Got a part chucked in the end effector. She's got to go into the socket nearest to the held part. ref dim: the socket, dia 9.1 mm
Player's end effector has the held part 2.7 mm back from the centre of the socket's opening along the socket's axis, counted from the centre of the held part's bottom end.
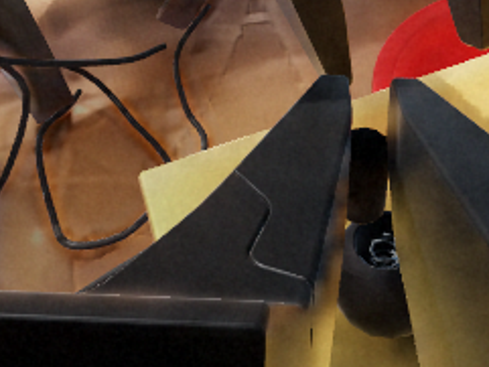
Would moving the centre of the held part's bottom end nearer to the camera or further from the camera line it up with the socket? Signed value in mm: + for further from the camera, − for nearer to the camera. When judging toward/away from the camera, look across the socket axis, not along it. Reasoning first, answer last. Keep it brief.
Lower end at (360, 205), socket at (385, 240)
Gap along the axis ≈ 2.7 mm
Pushed straight in, it lands at (361, 217)
Its miss has a component of 23.1 px further from the camera
Scale that way ≈ 5.55 px/mm
Offset = 23.1 / 5.55 = 4.2 mm
Answer: -4.2
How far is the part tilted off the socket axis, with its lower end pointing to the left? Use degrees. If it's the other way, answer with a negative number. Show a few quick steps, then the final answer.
Lower end at (360, 205)
10 mm back along its center line: (364, 156)
If it were straight, that would be at (358, 159)
The difference has a component of 6.5 px to the right
At about 6.72 px/mm, that's 6.5 / 6.72 = 1.0 mm
Its upper end leans asin(1.0 / 10) = 6° that way, so its lower end points to the left
Answer: +6
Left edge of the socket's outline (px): (354, 241)
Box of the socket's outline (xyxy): [355, 215, 415, 268]
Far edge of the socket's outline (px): (383, 215)
